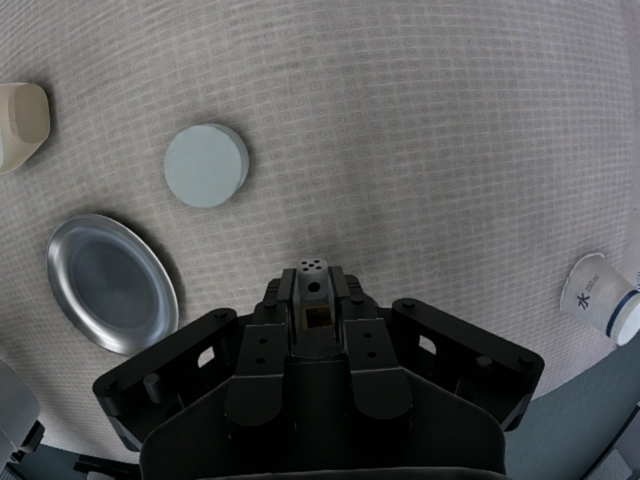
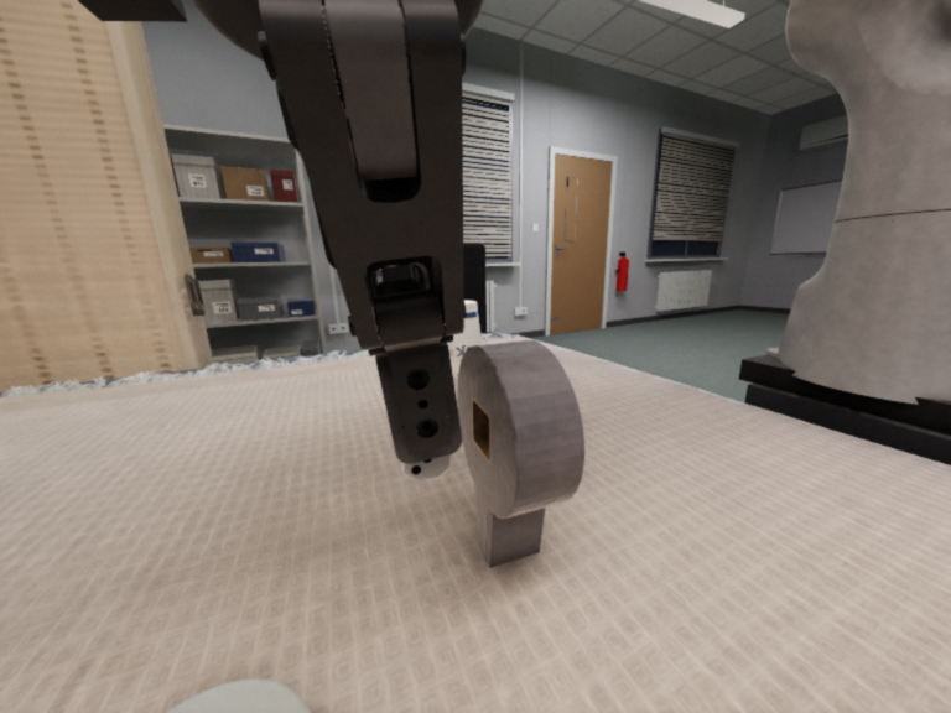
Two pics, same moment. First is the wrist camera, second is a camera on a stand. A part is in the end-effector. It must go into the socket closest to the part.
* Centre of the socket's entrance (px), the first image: [321, 316]
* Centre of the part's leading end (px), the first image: [313, 291]
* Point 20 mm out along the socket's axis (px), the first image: [316, 285]
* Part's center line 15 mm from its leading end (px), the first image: [311, 267]
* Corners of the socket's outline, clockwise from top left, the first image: [304, 309], [337, 305], [339, 324], [304, 328]
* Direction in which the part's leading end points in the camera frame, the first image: [0.04, 0.90, 0.43]
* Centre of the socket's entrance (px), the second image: [480, 429]
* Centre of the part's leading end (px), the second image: [446, 446]
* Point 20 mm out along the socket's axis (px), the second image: [430, 438]
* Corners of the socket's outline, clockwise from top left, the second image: [472, 399], [489, 417], [489, 461], [473, 439]
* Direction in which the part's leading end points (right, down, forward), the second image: [0.97, -0.03, 0.25]
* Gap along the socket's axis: 14.7 mm
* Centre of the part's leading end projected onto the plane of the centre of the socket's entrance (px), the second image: [483, 439]
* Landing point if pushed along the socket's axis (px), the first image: [316, 313]
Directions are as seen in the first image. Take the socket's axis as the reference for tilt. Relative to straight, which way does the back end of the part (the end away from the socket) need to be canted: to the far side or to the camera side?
Far side
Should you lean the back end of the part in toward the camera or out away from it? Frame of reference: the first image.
away
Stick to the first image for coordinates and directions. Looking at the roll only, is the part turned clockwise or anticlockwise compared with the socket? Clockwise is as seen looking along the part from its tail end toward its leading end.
Anticlockwise
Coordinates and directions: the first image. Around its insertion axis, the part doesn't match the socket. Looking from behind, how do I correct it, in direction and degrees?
Clockwise by 6.3°
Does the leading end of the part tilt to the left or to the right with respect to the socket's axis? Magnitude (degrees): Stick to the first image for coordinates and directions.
Left, 4.6°
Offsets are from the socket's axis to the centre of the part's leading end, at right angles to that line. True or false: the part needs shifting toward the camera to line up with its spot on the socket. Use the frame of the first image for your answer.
True
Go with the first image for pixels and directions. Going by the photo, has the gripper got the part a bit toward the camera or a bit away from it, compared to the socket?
A bit away from the camera, 3.5 mm.
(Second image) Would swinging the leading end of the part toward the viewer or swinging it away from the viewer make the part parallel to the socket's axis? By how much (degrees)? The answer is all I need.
Away, 2.5°
